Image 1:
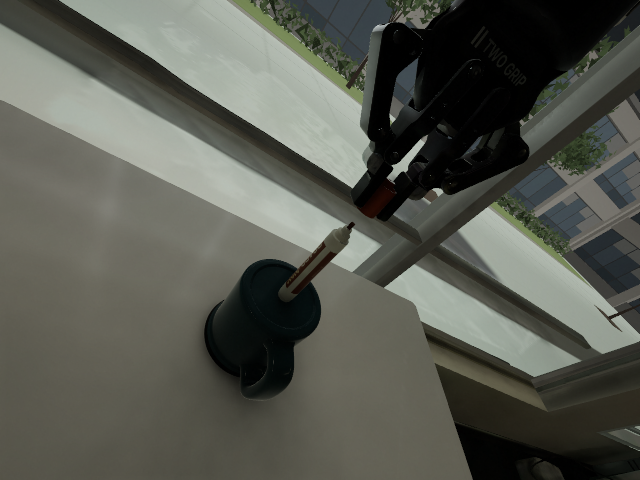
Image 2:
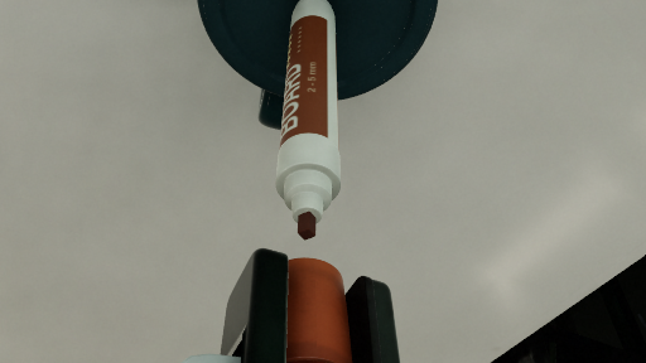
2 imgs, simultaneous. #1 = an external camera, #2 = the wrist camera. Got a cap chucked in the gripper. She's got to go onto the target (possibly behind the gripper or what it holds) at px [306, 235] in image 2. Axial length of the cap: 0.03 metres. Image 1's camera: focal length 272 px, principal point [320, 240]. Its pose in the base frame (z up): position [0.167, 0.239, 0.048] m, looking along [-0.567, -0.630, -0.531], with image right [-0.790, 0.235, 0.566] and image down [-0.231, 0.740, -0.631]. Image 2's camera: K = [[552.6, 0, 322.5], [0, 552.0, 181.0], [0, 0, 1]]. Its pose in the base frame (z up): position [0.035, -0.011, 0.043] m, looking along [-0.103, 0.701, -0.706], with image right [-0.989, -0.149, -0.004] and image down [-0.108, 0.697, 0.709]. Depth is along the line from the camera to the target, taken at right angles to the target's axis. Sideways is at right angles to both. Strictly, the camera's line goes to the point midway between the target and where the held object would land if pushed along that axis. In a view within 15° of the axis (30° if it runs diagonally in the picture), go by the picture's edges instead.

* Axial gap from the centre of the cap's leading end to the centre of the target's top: 14.5 mm
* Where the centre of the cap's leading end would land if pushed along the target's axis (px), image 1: [353, 223]
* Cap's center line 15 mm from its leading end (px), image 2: [304, 338]
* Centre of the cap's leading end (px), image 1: [364, 210]
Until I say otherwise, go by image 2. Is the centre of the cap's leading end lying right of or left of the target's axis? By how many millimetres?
Left, 0.2 mm
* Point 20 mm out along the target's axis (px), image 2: [304, 304]
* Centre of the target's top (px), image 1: [353, 223]
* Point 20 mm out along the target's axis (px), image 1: [369, 206]
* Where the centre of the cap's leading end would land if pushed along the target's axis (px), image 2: [305, 234]
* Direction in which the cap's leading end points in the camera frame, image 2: [-0.03, -0.64, 0.77]
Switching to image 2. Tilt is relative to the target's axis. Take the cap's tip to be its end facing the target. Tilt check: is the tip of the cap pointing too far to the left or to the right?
left
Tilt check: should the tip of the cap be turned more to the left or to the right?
right
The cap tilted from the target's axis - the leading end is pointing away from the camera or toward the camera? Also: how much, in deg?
Away, 5°
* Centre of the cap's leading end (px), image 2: [304, 283]
